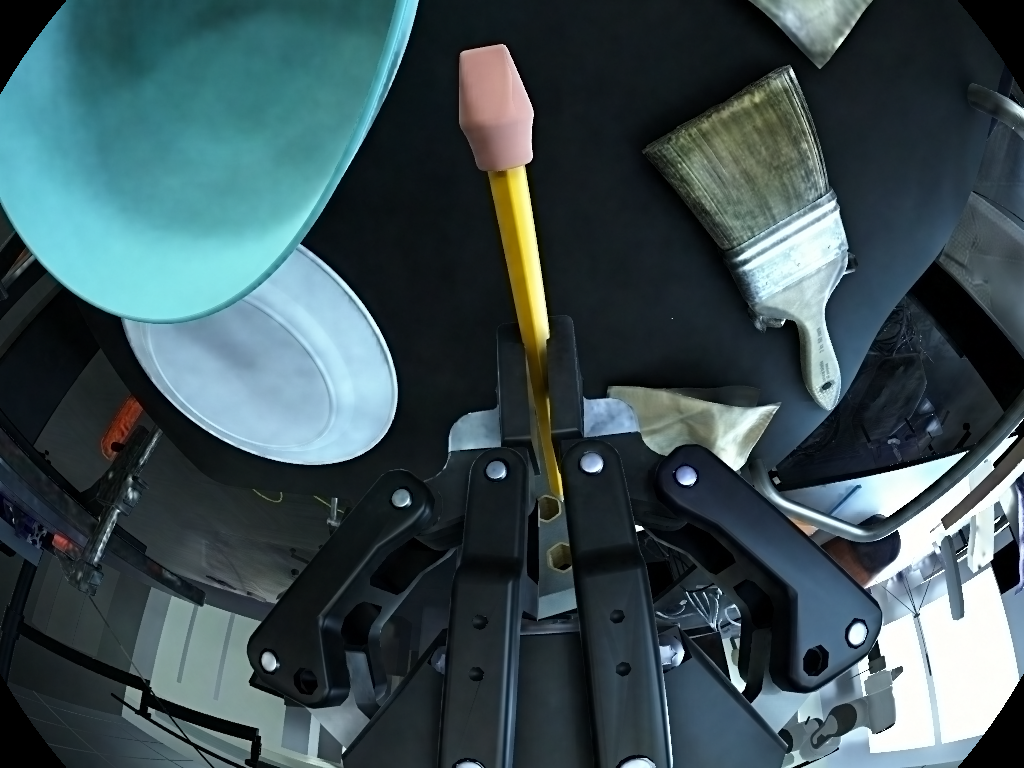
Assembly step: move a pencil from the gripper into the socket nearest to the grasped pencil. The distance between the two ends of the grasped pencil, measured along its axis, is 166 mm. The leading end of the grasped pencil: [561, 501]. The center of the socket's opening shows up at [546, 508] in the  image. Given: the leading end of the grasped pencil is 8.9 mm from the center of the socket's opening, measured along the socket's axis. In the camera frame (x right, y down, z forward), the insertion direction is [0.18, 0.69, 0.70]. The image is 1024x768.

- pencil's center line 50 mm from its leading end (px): [552, 440]
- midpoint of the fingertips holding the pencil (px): [539, 342]
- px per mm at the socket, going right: 2.1
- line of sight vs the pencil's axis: 25 degrees
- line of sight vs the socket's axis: 27 degrees
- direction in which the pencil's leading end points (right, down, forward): [0.16, 0.66, 0.73]

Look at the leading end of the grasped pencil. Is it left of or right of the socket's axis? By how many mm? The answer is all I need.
right, 7.3 mm

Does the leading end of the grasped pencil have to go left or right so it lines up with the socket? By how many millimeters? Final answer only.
left, 7.3 mm

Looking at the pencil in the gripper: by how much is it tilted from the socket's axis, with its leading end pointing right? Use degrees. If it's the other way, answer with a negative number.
-1

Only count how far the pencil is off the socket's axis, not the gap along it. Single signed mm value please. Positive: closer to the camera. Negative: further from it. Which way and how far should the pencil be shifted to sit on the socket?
-2.9

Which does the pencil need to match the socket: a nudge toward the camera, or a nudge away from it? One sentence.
It needs a nudge away from the camera.

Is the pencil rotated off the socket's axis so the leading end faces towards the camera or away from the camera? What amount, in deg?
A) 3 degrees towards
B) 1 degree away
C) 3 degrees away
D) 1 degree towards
C
